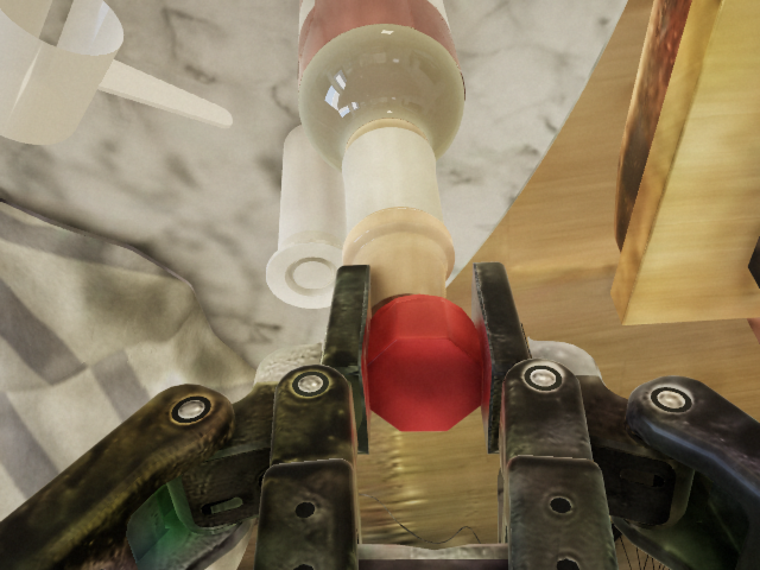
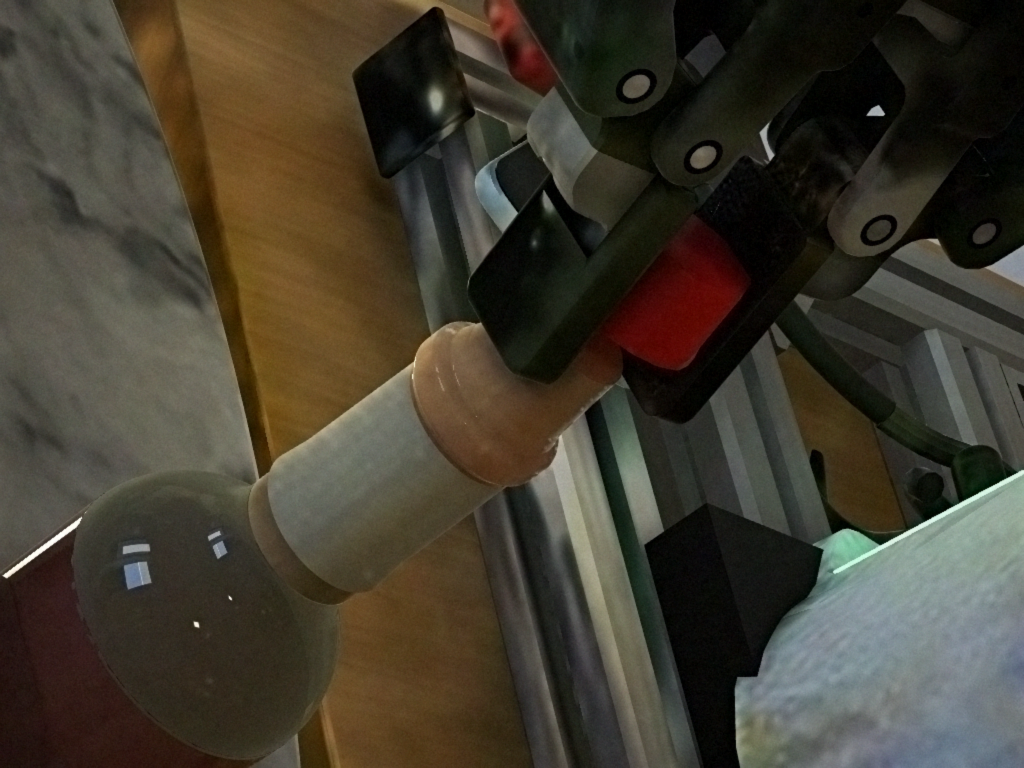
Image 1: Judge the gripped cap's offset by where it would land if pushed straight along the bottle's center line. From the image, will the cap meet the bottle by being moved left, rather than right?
Yes

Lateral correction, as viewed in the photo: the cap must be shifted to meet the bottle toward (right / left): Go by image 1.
Left

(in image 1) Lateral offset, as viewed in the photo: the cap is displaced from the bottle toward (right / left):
Right

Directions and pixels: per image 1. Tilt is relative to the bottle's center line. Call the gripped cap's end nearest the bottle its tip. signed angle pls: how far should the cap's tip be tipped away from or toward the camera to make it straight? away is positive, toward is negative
-15°

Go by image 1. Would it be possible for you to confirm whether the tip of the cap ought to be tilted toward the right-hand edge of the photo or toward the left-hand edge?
It ought to be tilted toward the left-hand edge.

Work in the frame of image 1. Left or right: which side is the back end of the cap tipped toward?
Left
